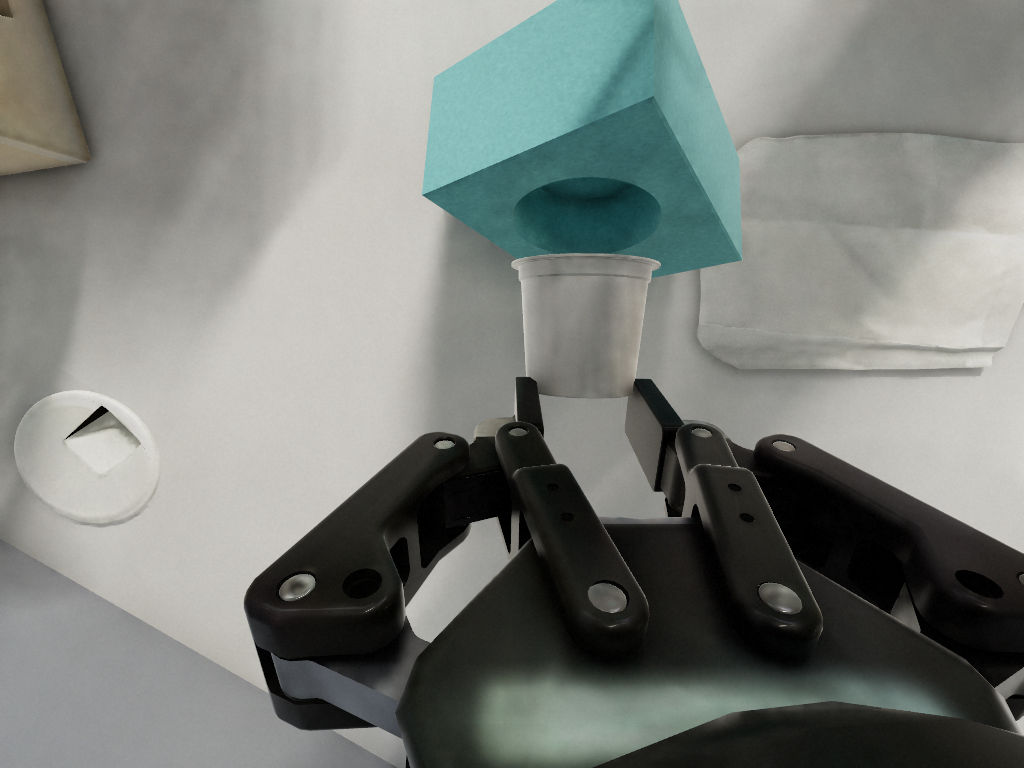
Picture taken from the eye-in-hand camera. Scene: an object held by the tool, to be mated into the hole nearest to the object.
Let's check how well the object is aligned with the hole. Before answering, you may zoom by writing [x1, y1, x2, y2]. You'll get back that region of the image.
[340, 0, 790, 450]
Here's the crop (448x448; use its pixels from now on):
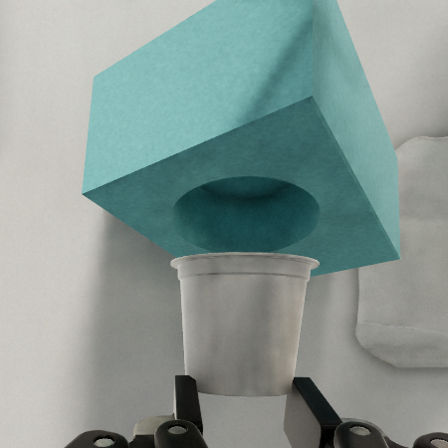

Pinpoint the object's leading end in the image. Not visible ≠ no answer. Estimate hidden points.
(243, 263)

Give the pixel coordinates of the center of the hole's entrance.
(243, 221)

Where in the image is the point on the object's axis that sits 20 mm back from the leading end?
(240, 321)

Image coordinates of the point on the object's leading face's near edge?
(243, 251)

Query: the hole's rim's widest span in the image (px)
150

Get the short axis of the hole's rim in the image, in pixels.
78

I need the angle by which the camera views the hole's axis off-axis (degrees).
60

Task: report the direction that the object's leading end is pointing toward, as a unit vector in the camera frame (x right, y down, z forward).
[0.02, -0.99, -0.11]

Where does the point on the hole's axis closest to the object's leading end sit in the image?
(242, 271)

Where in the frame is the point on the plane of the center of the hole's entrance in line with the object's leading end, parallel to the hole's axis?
(244, 211)

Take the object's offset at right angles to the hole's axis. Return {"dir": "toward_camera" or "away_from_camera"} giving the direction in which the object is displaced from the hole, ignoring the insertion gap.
{"dir": "toward_camera"}

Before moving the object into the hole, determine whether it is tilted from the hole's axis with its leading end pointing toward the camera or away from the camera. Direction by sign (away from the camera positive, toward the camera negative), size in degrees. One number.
-17

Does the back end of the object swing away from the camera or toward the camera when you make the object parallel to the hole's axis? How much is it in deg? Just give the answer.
17° toward
